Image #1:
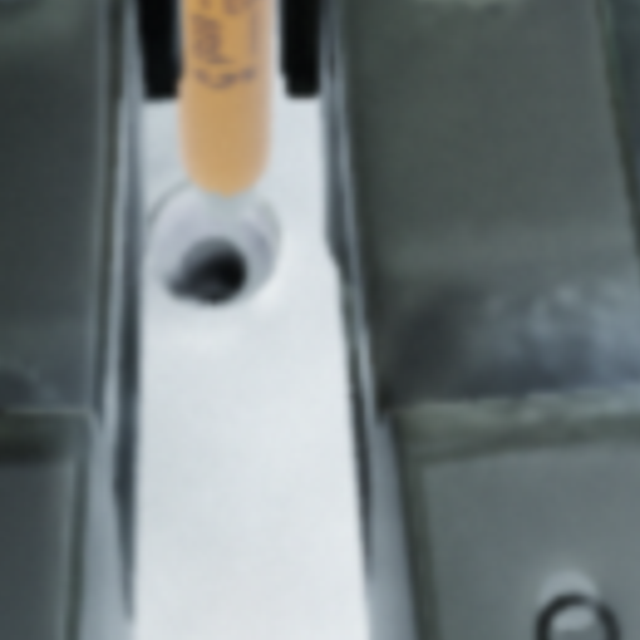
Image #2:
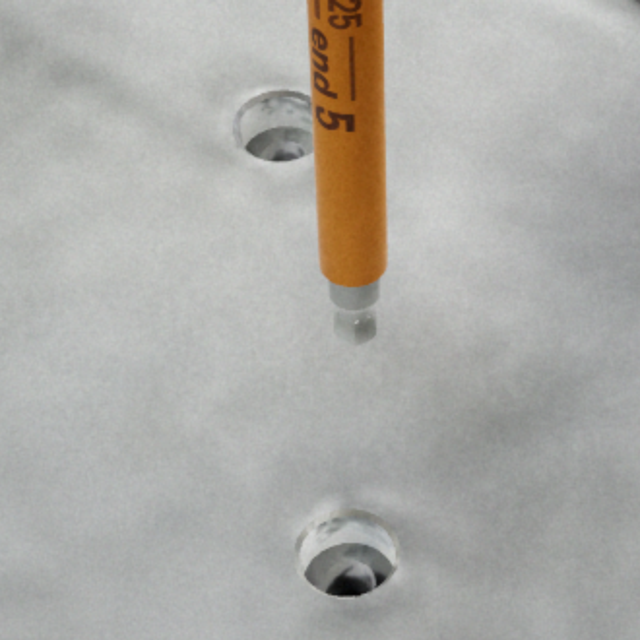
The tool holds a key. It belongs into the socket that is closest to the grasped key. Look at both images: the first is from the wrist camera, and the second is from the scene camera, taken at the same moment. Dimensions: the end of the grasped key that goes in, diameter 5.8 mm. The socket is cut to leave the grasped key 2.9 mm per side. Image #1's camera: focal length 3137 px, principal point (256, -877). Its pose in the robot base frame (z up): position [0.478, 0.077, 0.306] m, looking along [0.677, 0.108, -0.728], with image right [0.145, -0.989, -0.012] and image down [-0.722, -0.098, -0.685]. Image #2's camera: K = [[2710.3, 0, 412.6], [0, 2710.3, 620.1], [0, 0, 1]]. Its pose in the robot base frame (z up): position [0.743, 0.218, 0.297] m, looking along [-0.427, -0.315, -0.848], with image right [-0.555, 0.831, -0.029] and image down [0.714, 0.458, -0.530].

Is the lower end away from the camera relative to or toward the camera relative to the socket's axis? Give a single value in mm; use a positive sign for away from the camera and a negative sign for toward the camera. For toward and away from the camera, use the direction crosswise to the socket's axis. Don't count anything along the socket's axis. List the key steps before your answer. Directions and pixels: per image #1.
Image #1: lower end at (226, 197), socket at (212, 241)
Image #2: lower end at (355, 333), socket at (346, 553)
Let g be the gap along the axis, d the offset away from image #1's camera, and s the offset to the right in image #1
s ≈ 1.4 mm
In image #1 it looks 3.4 mm out along the axis: 0.4 g + 0.92 d - 0.01 s = 3.4
In image #2 it looks 25.0 mm out along the axis: 0.55 g - 0.74 d + 0.38 s = 25.0
Solving: g = 31.2 mm, d = -9.9 mm
Answer: -9.9

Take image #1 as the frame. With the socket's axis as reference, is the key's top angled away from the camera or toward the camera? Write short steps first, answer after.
Lower end at (226, 197)
30 mm back along its center line: (223, 60)
If it were straight, that would be at (218, 28)
The difference has a component of 31.7 px toward the camera
At about 12.05 px/mm, that's 31.7 / 12.05 = 2.6 mm
Its top leans asin(2.6 / 30) = 5° that way, so its lower end points away from the camera
Answer: toward

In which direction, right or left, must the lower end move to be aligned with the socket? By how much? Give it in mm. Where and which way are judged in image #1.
left, 1.4 mm
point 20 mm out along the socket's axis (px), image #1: (207, 145)
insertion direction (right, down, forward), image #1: [0.01, 0.69, 0.73]
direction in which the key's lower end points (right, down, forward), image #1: [0.00, 0.62, 0.79]
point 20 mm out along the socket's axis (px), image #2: (338, 458)
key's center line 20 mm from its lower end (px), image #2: (351, 207)
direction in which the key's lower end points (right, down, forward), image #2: [0.00, 0.60, 0.80]
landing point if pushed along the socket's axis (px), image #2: (367, 488)
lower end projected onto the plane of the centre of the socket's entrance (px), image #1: (232, 345)
